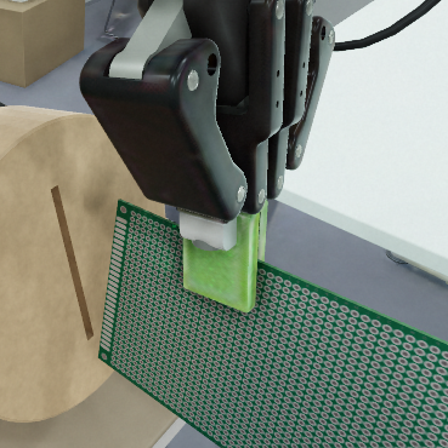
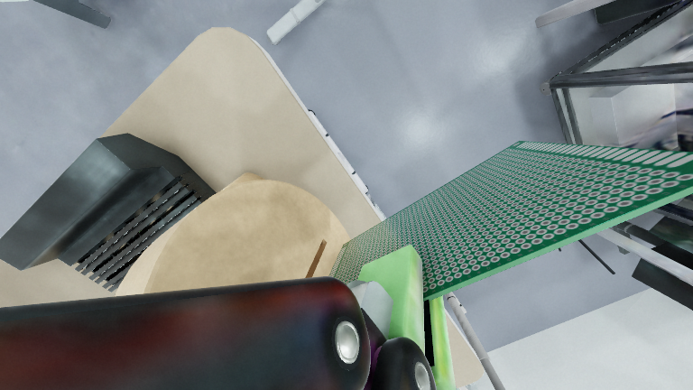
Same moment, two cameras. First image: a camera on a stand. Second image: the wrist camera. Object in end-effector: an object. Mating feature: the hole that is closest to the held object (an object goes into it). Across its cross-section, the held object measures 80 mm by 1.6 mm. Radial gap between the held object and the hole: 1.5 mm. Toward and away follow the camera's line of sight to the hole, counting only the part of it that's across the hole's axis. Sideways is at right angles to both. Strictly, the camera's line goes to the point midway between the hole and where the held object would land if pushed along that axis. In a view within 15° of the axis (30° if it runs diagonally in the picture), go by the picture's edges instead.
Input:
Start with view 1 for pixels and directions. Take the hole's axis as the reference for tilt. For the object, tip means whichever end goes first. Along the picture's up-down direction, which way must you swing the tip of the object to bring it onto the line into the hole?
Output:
Downward
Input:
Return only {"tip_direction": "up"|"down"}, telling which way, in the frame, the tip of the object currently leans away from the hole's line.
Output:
{"tip_direction": "up"}
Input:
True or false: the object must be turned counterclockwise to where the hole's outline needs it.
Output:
True
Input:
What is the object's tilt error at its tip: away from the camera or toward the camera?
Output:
The tip is off by 11.3° toward the camera.
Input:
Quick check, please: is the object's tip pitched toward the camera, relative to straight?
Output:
Yes
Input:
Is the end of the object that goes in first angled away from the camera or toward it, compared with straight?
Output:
toward
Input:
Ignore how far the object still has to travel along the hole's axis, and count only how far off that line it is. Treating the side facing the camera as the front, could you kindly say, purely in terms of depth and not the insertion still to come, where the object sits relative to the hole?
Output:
Behind it
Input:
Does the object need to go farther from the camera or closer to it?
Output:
Closer to the camera, by 1.5 mm.
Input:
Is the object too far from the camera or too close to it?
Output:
Too far from the camera, by 1.5 mm.
